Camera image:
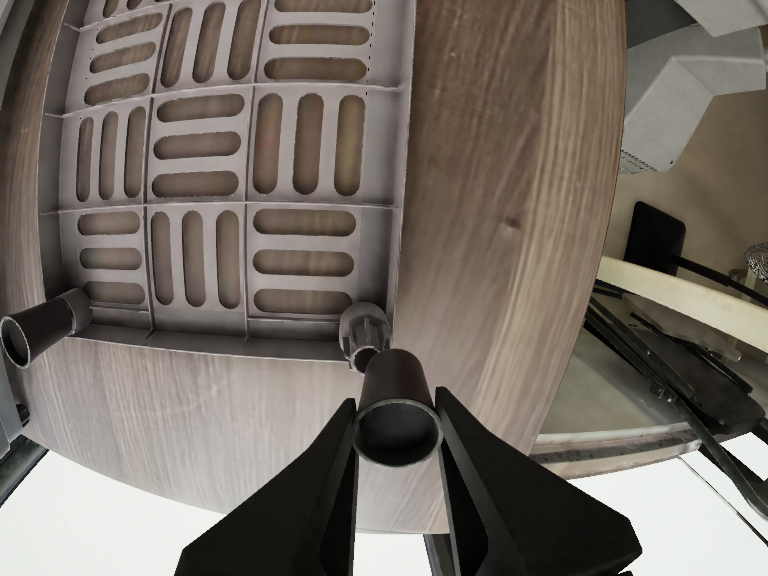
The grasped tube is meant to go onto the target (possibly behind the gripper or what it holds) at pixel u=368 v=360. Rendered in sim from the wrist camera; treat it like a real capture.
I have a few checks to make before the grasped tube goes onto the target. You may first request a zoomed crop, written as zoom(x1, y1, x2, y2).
zoom(330, 320, 470, 460)
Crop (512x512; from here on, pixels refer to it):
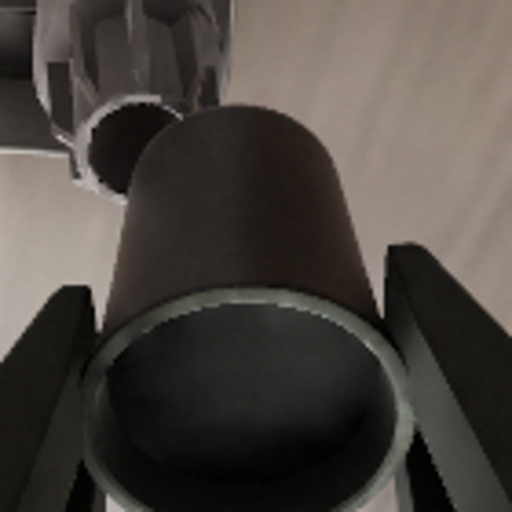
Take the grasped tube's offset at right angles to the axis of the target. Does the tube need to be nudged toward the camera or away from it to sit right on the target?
Toward it
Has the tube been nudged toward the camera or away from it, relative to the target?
Away from it
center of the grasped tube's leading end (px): x=234, y=192
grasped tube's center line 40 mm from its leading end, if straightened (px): x=300, y=425
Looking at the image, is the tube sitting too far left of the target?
No
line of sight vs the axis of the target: 27 degrees
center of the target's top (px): x=139, y=149
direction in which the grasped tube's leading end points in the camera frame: [0.00, -0.26, 0.97]
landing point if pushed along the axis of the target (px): x=230, y=175
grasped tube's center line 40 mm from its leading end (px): x=245, y=428
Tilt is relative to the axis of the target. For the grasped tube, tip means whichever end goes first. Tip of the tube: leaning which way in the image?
Right
